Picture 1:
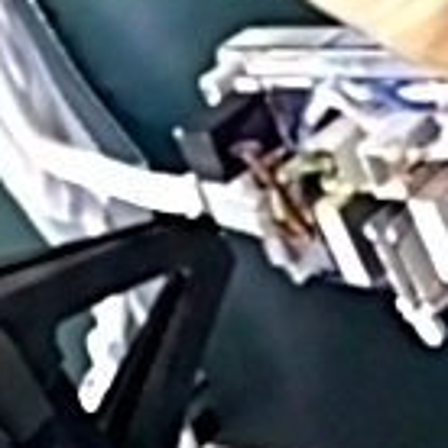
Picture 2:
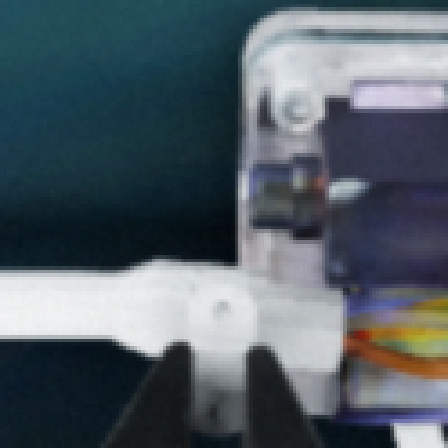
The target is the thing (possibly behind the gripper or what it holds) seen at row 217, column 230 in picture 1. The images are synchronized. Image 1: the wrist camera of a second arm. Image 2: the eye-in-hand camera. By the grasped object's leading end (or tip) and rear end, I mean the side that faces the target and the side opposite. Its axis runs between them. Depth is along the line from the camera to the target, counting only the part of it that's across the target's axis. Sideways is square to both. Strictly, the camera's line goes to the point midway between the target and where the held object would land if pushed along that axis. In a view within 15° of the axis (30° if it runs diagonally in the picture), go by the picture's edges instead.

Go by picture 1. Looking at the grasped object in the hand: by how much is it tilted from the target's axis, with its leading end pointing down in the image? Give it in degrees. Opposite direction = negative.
1
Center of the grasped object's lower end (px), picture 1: [209, 214]
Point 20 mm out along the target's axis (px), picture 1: [175, 262]
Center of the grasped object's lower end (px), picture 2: [220, 345]
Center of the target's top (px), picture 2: [234, 344]
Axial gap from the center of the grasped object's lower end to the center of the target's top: 4.5 mm
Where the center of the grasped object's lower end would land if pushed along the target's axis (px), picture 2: [221, 320]
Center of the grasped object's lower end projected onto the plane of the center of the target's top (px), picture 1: [221, 204]
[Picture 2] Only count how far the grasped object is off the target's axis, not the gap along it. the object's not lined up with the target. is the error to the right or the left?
to the left
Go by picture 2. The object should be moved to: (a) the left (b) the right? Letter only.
b
